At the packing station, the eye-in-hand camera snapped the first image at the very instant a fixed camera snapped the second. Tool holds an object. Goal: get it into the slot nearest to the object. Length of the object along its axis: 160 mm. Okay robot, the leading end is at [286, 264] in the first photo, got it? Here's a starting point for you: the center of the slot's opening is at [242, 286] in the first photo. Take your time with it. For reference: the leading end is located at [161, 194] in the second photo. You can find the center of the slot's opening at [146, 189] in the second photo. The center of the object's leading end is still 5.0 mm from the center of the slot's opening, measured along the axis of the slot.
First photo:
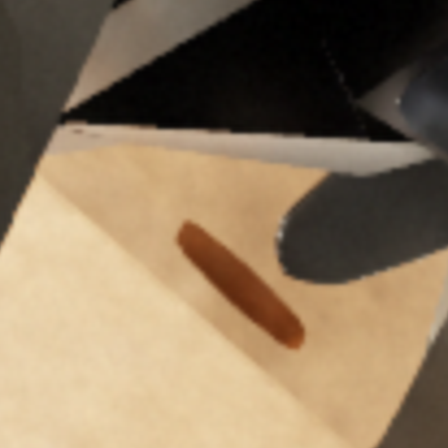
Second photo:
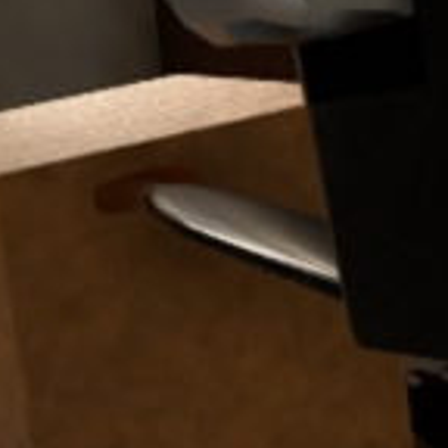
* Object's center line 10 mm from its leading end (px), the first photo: [375, 212]
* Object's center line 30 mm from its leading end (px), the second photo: [292, 242]
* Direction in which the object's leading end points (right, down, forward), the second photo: [-0.29, -0.12, 0.95]
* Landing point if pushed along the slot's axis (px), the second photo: [143, 190]
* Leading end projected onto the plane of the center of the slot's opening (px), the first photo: [245, 290]
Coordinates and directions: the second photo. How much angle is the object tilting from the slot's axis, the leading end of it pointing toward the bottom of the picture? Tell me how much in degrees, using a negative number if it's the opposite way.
-3
